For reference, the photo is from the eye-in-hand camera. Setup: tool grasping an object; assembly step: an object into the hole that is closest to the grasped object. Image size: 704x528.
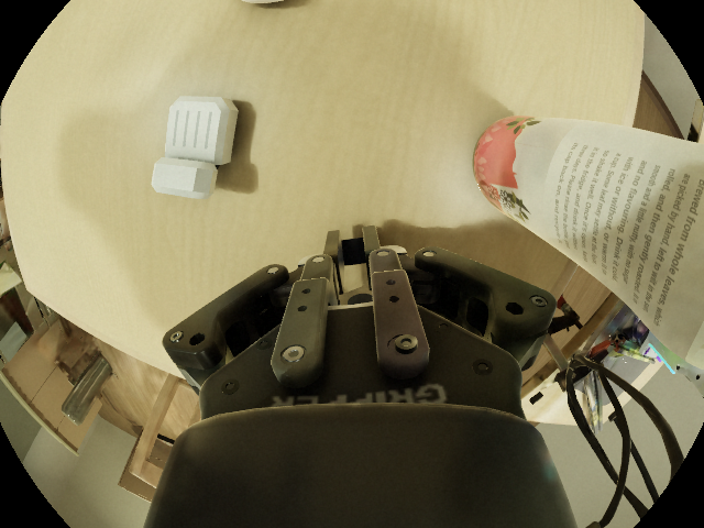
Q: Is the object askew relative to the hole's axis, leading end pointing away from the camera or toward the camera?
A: toward
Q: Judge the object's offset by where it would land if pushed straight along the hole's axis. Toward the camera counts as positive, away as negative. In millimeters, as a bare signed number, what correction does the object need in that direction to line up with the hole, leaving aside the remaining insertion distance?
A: 7
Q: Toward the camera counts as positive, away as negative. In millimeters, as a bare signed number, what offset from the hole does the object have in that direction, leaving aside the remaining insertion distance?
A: -7
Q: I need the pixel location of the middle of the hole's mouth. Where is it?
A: (361, 301)
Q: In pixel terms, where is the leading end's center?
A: (356, 263)
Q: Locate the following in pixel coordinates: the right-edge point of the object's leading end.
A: (369, 261)
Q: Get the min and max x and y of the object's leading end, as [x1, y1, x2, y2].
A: [343, 261, 369, 265]
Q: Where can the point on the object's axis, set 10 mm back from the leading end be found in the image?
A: (354, 246)
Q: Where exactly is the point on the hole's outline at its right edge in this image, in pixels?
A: (374, 299)
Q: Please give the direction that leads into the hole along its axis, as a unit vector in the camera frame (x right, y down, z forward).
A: [0.13, 0.88, 0.47]
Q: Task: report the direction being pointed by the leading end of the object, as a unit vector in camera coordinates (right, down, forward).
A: [0.14, 0.99, 0.05]
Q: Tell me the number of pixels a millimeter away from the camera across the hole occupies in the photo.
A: 1.0
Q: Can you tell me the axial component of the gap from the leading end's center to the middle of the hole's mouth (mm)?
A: 22
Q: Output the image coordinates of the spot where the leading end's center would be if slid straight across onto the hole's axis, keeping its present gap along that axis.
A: (356, 269)
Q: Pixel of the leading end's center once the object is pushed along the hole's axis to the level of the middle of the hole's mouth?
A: (360, 294)
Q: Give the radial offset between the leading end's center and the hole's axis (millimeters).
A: 7
